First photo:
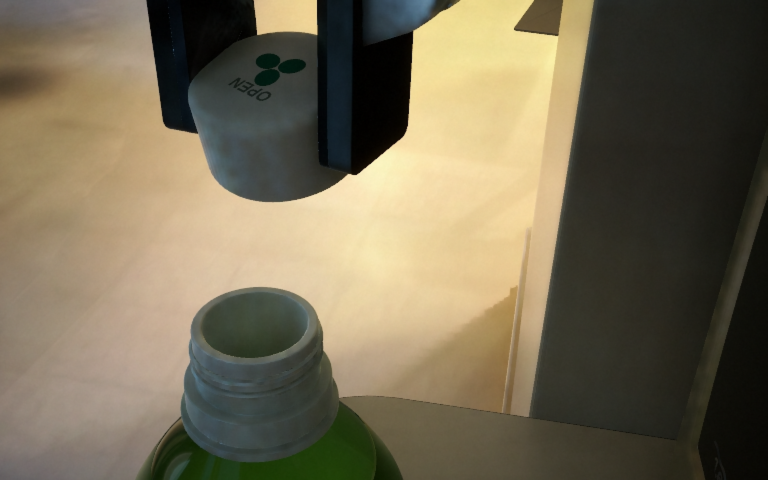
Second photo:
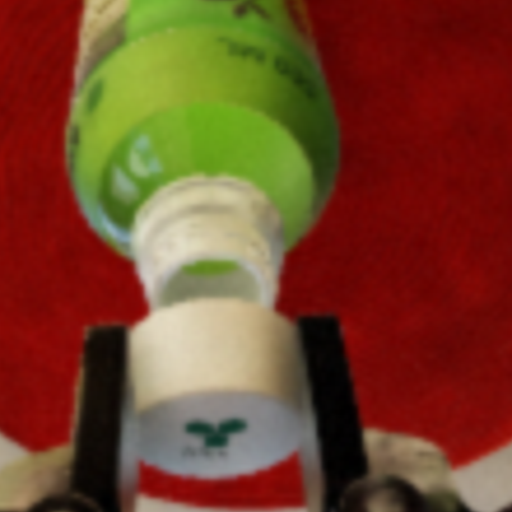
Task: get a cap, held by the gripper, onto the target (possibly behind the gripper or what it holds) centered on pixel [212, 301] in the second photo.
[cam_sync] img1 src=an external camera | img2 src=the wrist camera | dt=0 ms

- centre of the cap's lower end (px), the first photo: [287, 150]
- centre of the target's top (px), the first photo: [255, 322]
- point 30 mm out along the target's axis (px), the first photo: [245, 188]
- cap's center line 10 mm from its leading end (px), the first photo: [277, 108]
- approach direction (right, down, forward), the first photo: [-0.02, 0.84, 0.54]
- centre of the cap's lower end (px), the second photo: [212, 347]
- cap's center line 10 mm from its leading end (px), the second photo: [214, 398]
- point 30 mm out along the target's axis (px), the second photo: [218, 406]
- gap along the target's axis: 3.09 cm
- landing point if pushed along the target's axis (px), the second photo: [206, 241]
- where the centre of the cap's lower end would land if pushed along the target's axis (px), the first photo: [293, 283]
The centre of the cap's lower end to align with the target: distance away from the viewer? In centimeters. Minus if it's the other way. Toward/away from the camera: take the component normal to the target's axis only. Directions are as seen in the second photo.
+1.47
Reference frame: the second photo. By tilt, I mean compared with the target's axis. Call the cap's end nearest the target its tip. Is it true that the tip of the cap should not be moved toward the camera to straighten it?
Yes
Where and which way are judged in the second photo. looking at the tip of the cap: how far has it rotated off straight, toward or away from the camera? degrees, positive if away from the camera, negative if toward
-15°
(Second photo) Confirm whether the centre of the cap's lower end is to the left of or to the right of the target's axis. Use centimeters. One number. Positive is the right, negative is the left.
-0.04
